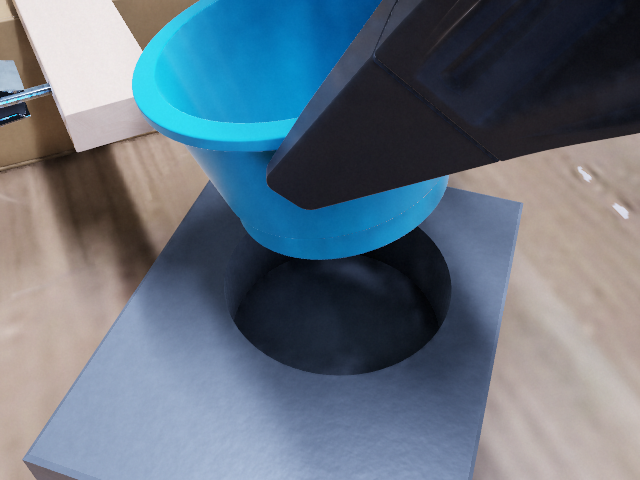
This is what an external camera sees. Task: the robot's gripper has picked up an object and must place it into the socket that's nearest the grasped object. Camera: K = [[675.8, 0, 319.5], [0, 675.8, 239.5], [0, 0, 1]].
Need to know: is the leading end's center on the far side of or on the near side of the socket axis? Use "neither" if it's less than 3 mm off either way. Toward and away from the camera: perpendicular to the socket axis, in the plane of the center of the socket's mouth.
Far side
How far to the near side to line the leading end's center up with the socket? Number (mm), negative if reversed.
5.9
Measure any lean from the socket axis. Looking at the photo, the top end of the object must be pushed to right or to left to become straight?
right
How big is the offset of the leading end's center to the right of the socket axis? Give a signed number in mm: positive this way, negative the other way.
0.1
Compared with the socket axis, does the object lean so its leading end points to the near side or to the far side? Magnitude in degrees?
Near side, 2.0°
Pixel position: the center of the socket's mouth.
(337, 277)
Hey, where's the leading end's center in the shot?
(340, 181)
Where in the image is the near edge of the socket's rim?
(334, 375)
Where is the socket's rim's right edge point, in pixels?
(451, 281)
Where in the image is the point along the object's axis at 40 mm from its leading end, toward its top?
(303, 40)
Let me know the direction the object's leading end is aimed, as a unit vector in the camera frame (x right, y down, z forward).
[0.22, 0.70, 0.68]
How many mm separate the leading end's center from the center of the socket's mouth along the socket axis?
30.9 mm
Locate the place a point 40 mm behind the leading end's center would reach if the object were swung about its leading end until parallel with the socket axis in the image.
(345, 40)
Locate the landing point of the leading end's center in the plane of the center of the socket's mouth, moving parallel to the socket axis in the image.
(338, 261)
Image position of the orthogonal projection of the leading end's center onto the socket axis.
(340, 197)
